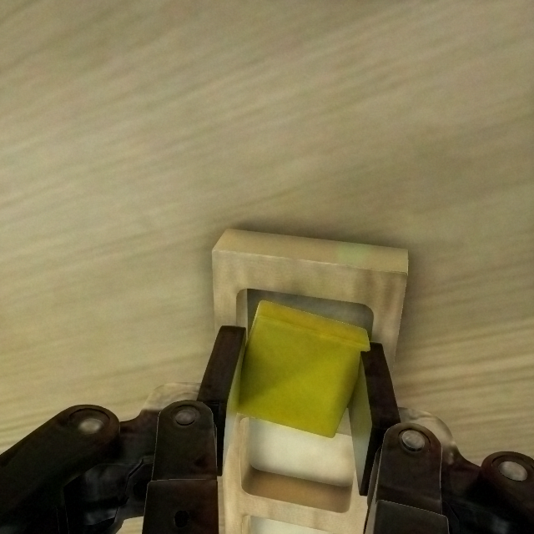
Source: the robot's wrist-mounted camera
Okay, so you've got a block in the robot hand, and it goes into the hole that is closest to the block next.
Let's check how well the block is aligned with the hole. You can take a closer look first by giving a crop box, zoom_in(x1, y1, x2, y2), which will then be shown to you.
zoom_in(140, 200, 410, 470)
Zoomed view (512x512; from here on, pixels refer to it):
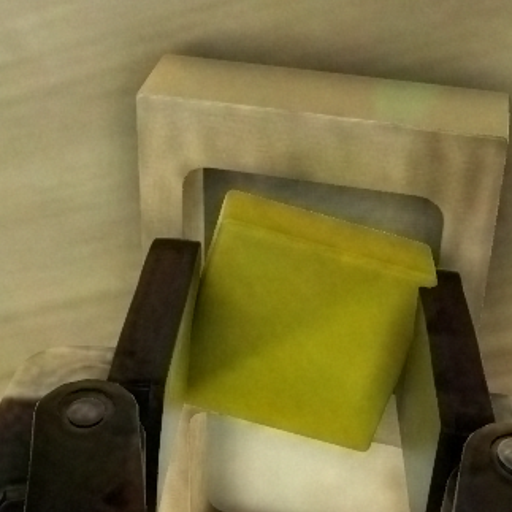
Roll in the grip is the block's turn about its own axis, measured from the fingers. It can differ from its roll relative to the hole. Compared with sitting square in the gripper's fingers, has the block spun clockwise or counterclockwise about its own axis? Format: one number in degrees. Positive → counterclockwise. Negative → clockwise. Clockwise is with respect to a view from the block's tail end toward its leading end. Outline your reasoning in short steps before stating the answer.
Across its leading end, its midline runs from x=200, y=275 to x=397, y=330
Square in the fingers, that would run from x=197, y=292 to x=402, y=313
So it's rolled about 11° clockwise
So: -11
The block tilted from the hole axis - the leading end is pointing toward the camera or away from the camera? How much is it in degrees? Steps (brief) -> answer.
Leading end at x=299, y=303
10 mm back along its center line: x=298, y=339
If it were straight, that would be at x=286, y=346
The difference has a component of 8.4 px toward the camera
At about 5.18 px/mm, that's 8.4 / 5.18 = 1.6 mm
Its tail end leans asin(1.6 / 10) = 9° that way, so its leading end points away from the camera
So: away, 9°
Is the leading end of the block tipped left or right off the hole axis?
left
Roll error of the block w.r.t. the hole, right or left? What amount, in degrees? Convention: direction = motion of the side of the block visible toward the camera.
right, 14°
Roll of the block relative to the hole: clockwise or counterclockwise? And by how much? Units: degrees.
clockwise, 14°
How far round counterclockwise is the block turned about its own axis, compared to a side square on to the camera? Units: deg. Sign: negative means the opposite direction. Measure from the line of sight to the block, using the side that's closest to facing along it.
-16
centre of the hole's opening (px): x=305, y=286
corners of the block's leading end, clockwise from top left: x=228, y=185, x=432, y=242, x=364, y=411, x=174, y=359
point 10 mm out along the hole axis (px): x=294, y=327
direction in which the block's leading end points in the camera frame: [0.06, -0.38, 0.92]
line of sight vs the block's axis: 32°
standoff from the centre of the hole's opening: 4.7 mm
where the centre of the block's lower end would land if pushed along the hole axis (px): x=304, y=284
